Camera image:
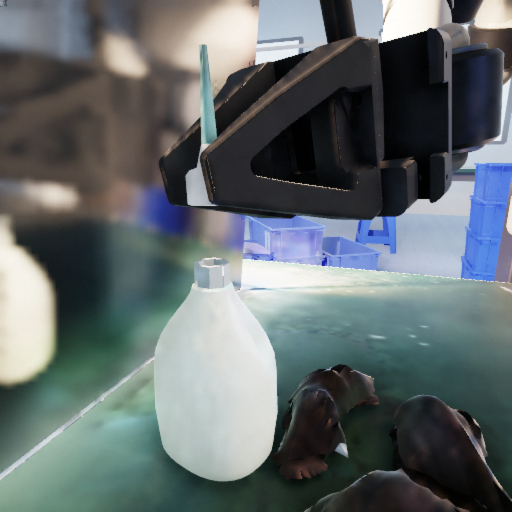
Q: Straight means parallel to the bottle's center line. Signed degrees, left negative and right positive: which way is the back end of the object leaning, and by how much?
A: -2°
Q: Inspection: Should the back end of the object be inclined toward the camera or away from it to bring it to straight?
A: The back end should be inclined 3° toward the camera.
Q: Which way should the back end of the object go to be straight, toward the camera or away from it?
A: Toward the camera, by 3°.
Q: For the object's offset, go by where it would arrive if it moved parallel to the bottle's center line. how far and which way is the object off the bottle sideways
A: 1 mm right
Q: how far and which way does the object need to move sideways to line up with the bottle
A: 1 mm left
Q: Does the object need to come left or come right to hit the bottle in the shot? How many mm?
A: Left, 1 mm
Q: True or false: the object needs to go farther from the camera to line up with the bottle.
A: True
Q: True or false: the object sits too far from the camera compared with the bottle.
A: False
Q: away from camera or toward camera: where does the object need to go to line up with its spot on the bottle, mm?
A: away from camera, 5 mm
